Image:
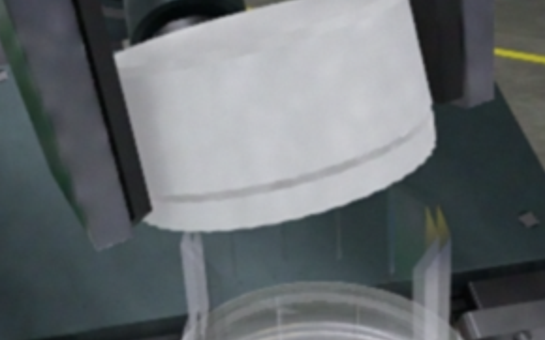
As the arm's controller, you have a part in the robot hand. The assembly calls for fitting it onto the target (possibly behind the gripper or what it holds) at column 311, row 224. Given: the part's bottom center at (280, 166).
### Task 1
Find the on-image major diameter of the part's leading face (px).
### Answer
311 px
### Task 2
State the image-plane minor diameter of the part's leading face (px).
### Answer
92 px
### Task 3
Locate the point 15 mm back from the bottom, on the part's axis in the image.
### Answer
(251, 52)
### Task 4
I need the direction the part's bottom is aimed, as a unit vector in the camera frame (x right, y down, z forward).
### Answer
[0.26, 0.94, 0.21]
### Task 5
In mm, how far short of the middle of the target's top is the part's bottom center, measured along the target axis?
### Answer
6.8 mm
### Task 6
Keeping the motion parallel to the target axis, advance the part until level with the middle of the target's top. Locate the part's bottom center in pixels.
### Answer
(283, 214)
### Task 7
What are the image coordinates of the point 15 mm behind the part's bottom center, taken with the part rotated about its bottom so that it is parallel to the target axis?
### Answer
(272, 52)
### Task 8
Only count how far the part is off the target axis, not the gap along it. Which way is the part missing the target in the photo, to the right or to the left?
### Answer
It's missing it to the left.
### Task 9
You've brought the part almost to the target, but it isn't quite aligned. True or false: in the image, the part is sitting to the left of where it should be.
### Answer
True
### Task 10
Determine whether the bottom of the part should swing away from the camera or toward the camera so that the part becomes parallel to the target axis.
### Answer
away
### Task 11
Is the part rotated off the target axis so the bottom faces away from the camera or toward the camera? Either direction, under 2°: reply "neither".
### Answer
toward
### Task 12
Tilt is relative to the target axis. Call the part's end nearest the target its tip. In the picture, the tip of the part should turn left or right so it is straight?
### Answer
left
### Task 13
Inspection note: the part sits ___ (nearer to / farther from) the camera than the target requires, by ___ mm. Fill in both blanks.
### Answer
Farther from, 2.8 mm
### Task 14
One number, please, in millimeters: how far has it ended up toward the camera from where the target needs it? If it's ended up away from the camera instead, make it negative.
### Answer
-2.8 mm
